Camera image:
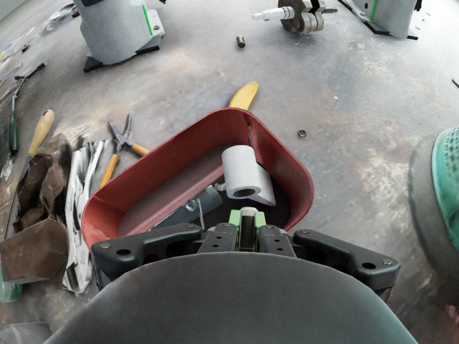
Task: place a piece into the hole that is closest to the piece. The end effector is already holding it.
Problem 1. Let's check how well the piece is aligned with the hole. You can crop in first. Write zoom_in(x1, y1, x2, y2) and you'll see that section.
zoom_in(200, 180, 310, 290)
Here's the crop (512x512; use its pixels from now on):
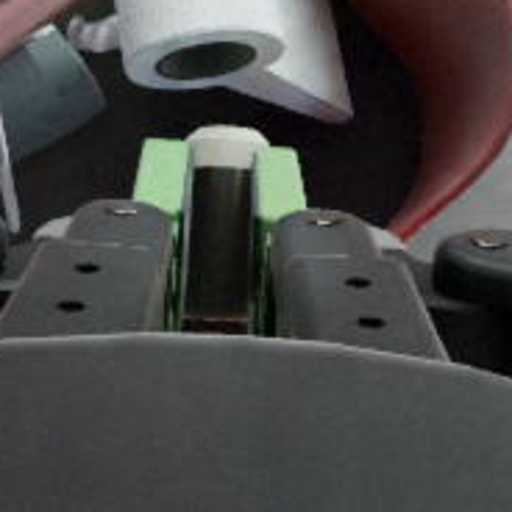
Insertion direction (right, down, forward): [-0.13, -0.89, 0.43]
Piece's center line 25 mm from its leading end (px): (218, 289)

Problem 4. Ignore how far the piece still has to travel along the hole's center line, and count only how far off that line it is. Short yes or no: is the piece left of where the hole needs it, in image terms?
No

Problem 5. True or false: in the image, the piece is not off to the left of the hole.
True
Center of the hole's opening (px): (205, 61)
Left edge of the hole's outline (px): (160, 68)
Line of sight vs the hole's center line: 70 degrees
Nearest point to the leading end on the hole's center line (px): (217, 137)
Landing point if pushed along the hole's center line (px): (215, 56)

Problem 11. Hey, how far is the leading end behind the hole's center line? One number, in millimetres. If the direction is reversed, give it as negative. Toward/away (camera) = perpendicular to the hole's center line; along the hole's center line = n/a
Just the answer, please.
-1.8

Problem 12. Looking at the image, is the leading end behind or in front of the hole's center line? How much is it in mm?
In front, 1.8 mm

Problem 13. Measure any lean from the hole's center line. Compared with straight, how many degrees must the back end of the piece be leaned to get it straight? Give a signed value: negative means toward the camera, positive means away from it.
-5°
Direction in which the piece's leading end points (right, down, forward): [0.07, -0.94, 0.33]
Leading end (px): (227, 132)
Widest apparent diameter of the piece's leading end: 81 px
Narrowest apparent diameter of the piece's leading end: 15 px

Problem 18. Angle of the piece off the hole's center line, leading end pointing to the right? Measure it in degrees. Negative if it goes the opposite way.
12
